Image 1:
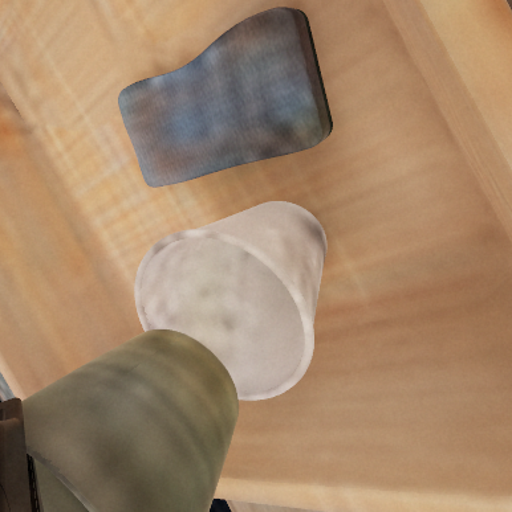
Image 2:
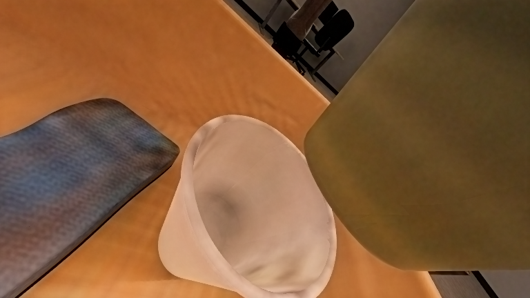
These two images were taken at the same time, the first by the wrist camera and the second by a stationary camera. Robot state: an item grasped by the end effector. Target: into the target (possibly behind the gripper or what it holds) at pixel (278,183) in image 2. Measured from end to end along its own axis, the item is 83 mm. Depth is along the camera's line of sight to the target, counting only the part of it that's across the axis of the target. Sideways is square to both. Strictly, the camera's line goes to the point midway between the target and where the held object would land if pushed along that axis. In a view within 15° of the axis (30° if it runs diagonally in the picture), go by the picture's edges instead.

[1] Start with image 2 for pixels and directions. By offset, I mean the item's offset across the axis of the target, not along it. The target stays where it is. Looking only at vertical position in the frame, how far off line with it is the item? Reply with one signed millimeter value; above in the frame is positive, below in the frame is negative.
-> -15.7 mm

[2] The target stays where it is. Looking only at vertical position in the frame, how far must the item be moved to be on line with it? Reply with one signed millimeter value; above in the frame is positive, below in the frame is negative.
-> +15.7 mm

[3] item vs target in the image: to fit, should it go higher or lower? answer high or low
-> high

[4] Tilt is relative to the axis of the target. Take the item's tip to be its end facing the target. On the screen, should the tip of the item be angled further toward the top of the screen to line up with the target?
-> Yes

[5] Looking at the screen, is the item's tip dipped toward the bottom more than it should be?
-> Yes

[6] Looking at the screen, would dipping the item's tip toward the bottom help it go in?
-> No

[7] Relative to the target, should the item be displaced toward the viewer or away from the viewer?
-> Toward the viewer

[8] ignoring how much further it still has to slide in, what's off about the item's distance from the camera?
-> it's too far
